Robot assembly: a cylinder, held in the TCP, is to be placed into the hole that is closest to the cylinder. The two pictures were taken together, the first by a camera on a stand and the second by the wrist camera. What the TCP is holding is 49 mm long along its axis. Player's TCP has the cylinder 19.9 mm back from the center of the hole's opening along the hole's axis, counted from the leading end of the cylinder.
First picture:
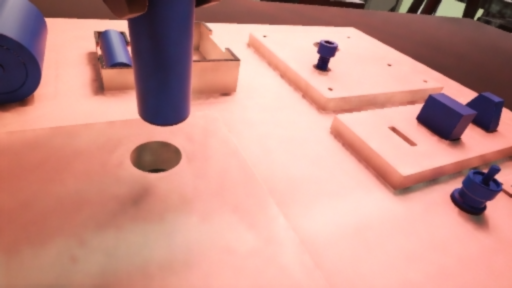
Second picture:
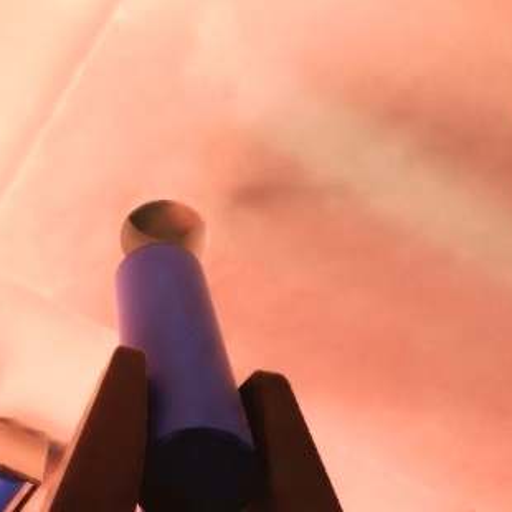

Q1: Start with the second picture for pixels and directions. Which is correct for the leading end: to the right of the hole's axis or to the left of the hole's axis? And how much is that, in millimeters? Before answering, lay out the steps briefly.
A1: Leading end at [159, 281], hole at [164, 239]
Gap along the axis ≈ 19.9 mm
Pushed straight in, it lands at [161, 223]
Its miss has a component of 4.1 px to the left
Scale that way ≈ 5.15 px/mm
Offset = 4.1 / 5.15 = 0.8 mm
Answer: left, 0.8 mm
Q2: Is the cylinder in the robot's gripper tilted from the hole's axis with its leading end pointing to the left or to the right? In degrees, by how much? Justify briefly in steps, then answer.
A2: Leading end at [159, 281]
30 mm back along its center line: [178, 385]
If it were straight, that would be at [155, 401]
The difference has a component of 22.6 px to the right
At about 7.08 px/mm, that's 22.6 / 7.08 = 3.2 mm
Its tail end leans asin(3.2 / 30) = 6° that way, so its leading end points to the left
Answer: left, 6°
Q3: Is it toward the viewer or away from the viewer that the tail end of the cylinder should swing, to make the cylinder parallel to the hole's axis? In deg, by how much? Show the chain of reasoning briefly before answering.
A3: Leading end at [159, 281]
30 mm back along its center line: [178, 385]
If it were straight, that would be at [155, 401]
The difference has a component of 14.9 px toward the viewer
At about 5.39 px/mm, that's 14.9 / 5.39 = 2.8 mm
Its tail end leans asin(2.8 / 30) = 5° that way, so its leading end points away from the viewer
Answer: away, 5°
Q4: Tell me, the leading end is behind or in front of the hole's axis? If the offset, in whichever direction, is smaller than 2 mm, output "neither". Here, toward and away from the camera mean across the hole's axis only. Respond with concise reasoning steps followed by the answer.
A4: The second picture: leading end at [159, 281], hole at [164, 239]
The first picture: leading end at [164, 110], hole at [156, 155]
Let g be the gap along the axis, d the offset away from the second picture's camera, and s the offset to the right in the second picture
s ≈ -0.8 mm
In the second picture it looks 7.4 mm out along the axis: 0.52 g + 0.85 d = 7.4
In the first picture it looks 13.9 mm out along the axis: 0.77 g + 0.49 d - 0.42 s = 13.9
Solving: g = 19.8 mm, d = -3.4 mm
Answer: in front
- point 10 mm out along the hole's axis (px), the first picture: [155, 132]
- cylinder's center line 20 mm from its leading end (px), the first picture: [162, 52]
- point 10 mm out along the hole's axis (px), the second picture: [164, 267]
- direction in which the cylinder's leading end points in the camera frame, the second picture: [-0.06, -0.42, 0.91]
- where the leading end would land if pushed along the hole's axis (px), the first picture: [165, 159]
